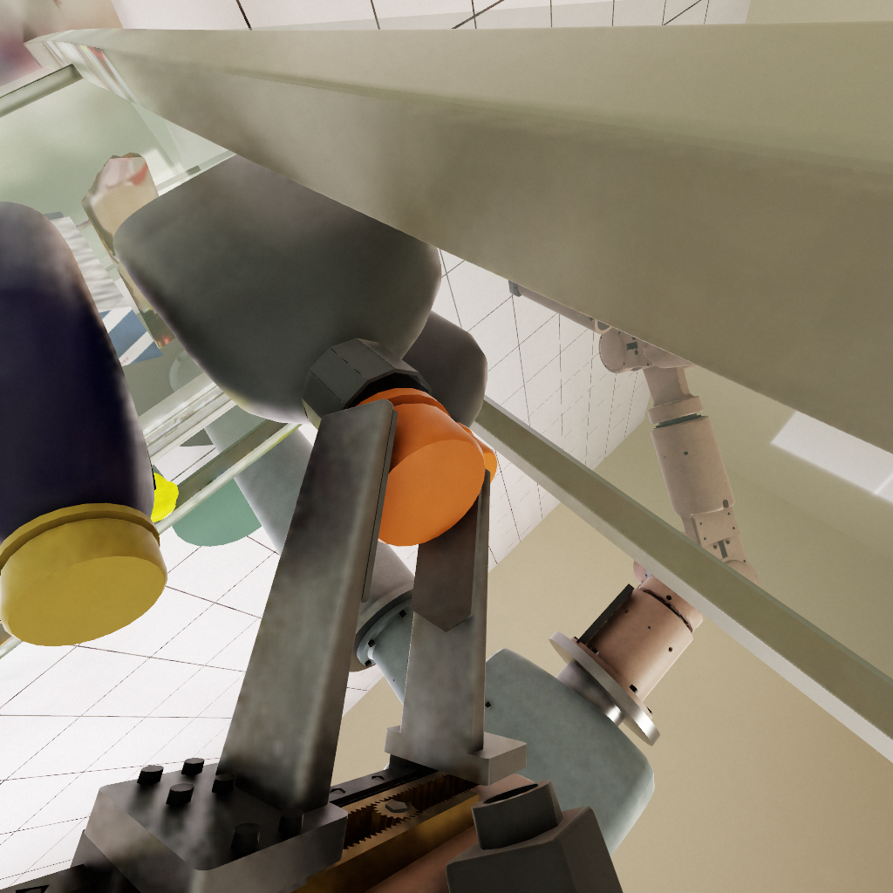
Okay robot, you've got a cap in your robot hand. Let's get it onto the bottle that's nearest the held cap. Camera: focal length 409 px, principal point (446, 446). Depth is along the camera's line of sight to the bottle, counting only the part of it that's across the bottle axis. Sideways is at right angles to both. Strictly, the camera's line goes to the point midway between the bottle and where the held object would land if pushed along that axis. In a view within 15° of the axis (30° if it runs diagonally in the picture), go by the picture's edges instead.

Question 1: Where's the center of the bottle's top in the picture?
(387, 421)
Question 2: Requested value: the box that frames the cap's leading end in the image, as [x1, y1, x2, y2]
[326, 388, 446, 499]
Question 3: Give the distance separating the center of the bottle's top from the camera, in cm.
14.4 cm
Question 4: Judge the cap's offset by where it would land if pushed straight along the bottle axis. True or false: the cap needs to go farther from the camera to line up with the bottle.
False
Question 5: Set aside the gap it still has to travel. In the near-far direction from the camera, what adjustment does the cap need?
Move it nearer the camera.
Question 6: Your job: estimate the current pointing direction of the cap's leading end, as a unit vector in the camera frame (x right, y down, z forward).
[-0.53, -0.52, 0.67]
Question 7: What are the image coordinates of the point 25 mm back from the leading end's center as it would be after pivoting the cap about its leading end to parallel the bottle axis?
(435, 490)
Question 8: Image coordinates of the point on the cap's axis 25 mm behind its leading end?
(426, 489)
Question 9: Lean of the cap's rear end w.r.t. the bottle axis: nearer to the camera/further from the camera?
nearer
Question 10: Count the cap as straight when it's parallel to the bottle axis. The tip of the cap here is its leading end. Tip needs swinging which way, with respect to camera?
Toward the camera.
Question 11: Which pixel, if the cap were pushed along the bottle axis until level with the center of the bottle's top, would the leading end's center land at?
(382, 439)
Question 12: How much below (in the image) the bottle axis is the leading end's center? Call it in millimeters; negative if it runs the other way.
5.7
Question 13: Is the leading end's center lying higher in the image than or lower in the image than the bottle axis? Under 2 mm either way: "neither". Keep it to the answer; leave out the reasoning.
lower
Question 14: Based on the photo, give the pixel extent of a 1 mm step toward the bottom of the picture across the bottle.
2.9
